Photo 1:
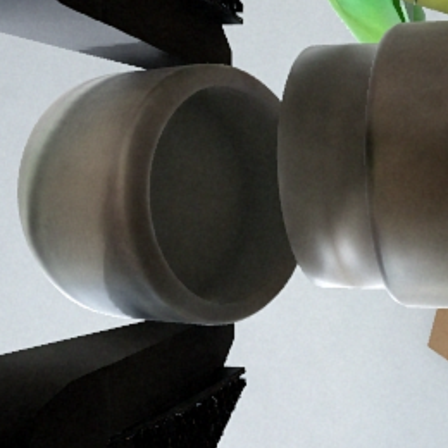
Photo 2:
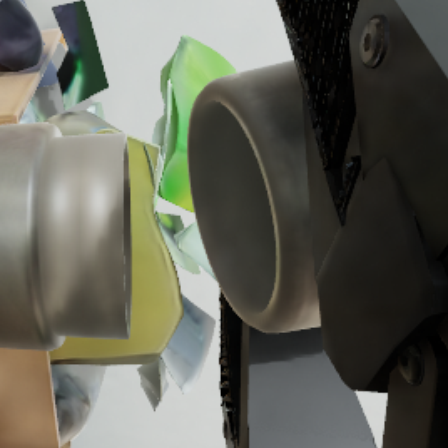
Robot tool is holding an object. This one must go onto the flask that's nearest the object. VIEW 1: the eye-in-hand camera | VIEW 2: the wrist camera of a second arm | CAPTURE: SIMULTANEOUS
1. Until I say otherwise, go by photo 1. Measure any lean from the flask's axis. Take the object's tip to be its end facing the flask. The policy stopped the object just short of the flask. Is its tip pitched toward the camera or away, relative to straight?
Its tip is pitched toward the camera.

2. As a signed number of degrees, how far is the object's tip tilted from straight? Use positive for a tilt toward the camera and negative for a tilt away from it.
+14.1°

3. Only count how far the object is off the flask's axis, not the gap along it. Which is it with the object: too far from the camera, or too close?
Too far from the camera, 4.1 mm.

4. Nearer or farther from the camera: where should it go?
nearer

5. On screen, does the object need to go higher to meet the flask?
Yes
